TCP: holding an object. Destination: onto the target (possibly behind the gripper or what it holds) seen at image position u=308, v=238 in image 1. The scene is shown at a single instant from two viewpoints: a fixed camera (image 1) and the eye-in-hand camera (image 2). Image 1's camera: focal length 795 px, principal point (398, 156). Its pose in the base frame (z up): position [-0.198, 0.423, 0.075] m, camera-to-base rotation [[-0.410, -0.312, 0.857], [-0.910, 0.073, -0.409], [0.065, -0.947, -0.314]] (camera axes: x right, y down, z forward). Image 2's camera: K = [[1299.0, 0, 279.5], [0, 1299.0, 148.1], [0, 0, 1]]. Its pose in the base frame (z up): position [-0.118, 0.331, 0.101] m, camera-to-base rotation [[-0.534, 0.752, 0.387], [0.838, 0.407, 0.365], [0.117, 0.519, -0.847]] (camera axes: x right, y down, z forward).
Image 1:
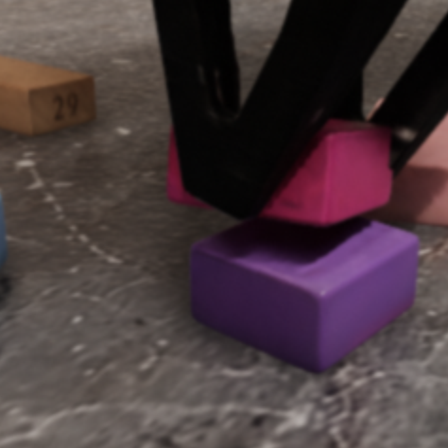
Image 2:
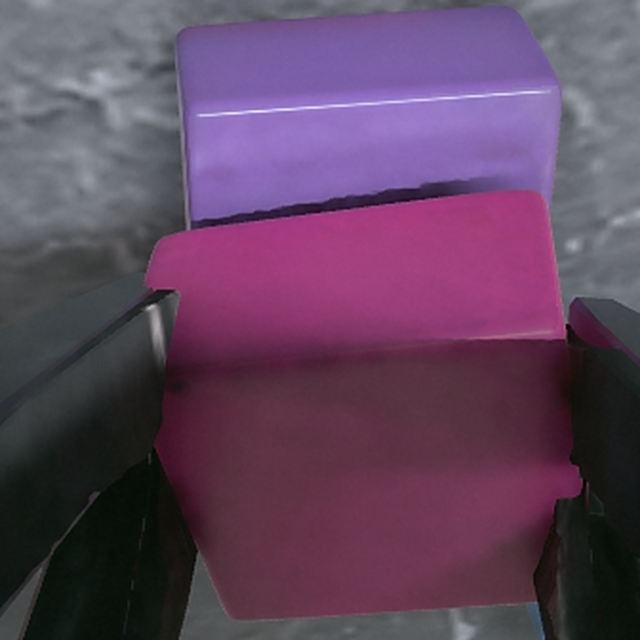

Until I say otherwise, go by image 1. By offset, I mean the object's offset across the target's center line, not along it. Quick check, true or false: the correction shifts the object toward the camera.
True
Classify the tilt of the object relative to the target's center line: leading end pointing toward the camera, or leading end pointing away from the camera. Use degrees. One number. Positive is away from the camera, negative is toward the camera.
-12
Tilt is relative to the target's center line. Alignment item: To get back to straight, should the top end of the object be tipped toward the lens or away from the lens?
The top end should be tipped 12° toward the lens.
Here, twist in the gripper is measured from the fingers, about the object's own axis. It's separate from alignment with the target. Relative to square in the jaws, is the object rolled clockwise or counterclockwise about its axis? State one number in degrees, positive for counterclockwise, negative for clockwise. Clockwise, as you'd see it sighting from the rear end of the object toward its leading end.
11
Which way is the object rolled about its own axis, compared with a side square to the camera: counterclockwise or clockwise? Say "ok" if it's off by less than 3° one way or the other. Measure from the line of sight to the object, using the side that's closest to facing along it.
clockwise
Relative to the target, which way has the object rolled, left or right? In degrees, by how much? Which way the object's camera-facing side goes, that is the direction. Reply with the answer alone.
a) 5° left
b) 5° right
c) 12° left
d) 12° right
d
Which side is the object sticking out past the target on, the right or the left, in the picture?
left
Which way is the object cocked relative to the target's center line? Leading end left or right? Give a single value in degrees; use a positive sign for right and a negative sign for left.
-3
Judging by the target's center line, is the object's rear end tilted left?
no
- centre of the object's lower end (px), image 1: (284, 204)
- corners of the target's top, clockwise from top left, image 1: (186, 242), (298, 194), (422, 233), (322, 294)
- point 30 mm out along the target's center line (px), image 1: (314, 73)
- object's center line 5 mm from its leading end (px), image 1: (286, 176)
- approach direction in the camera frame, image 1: [-0.07, 0.95, 0.31]
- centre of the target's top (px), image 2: (374, 250)
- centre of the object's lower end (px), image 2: (378, 345)
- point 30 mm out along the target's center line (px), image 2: (459, 528)
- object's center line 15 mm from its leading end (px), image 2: (375, 493)
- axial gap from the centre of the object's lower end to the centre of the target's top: 0.48 cm
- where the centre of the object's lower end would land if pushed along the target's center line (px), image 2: (368, 309)
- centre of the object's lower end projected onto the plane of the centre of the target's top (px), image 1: (283, 228)
